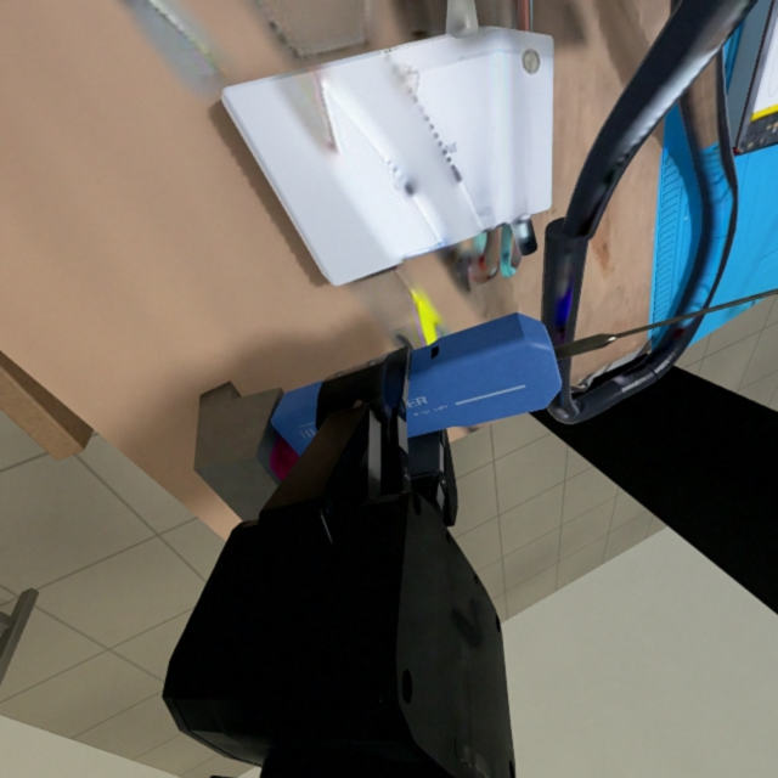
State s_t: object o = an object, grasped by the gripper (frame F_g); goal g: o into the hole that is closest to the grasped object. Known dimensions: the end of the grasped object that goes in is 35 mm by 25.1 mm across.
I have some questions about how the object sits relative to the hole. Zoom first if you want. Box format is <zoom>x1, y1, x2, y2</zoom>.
<zoom>160, 220, 550, 610</zoom>
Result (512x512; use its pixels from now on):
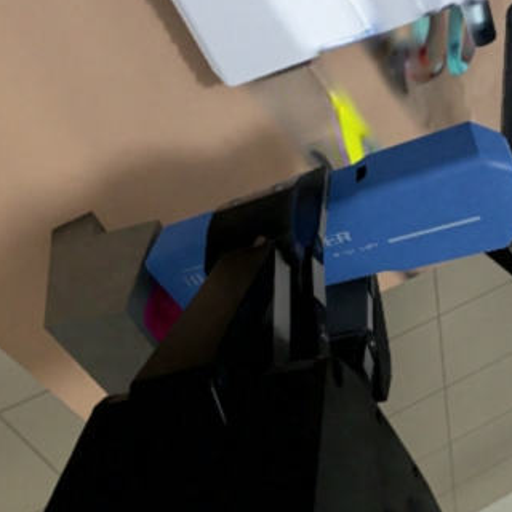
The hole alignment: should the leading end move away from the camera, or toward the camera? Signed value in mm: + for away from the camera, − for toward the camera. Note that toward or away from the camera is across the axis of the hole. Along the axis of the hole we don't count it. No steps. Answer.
2.0
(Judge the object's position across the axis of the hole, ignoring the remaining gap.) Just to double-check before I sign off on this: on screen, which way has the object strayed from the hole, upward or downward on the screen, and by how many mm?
Upward, 21.1 mm
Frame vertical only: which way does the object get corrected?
Toward the bottom
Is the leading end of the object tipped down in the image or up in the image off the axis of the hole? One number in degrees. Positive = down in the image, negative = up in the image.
2
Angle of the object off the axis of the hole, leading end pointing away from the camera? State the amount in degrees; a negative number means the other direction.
10
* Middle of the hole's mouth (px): (175, 323)
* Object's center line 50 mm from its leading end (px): (279, 243)
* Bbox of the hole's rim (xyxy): [146, 270, 199, 376]
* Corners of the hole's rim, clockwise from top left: (162, 270), (199, 326), (188, 376), (146, 320)
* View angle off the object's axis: 54°
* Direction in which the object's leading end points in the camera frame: [-0.90, 0.26, 0.36]
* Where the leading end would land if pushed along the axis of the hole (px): (164, 275)
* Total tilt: 11°
